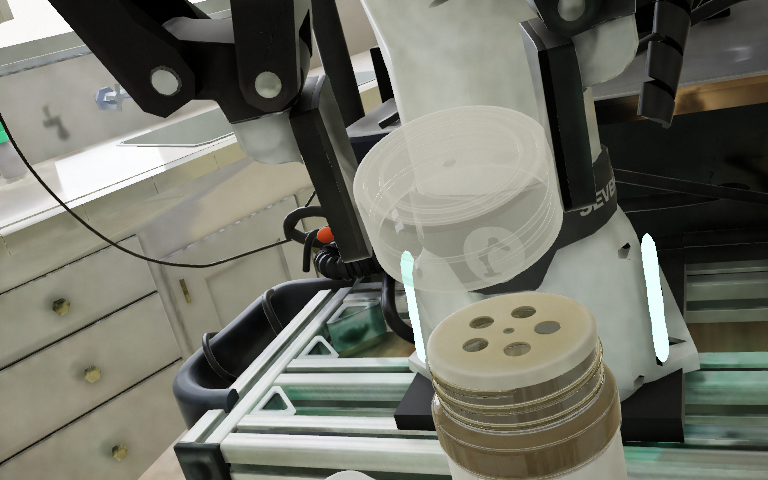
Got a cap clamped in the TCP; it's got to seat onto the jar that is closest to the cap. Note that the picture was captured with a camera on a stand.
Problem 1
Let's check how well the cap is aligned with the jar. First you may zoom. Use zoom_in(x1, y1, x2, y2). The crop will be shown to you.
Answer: zoom_in(300, 50, 710, 460)
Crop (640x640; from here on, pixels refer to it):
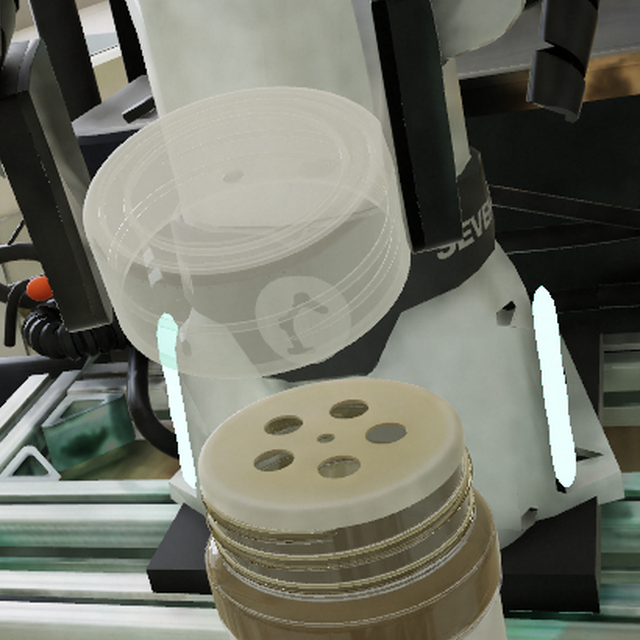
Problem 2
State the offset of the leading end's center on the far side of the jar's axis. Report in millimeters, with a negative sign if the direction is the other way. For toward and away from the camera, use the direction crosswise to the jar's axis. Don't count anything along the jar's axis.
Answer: 6.5
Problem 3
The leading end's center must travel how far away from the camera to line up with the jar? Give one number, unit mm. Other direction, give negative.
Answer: -6.5
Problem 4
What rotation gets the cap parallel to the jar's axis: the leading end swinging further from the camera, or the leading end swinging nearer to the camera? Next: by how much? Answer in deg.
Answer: 20° nearer
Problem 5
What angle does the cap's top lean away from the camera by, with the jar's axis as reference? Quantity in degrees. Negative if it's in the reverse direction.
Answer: -20
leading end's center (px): [258, 270]
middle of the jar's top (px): [325, 437]
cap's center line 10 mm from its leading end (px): [244, 218]
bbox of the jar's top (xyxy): [197, 375, 462, 511]
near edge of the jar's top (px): [342, 507]
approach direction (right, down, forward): [0.25, 0.91, 0.34]
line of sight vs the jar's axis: 61°
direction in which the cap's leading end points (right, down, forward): [0.27, 0.73, 0.63]
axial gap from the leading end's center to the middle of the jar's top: 25.7 mm
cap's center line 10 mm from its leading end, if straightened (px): [244, 207]
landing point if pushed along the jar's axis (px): [293, 422]
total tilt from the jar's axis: 20°
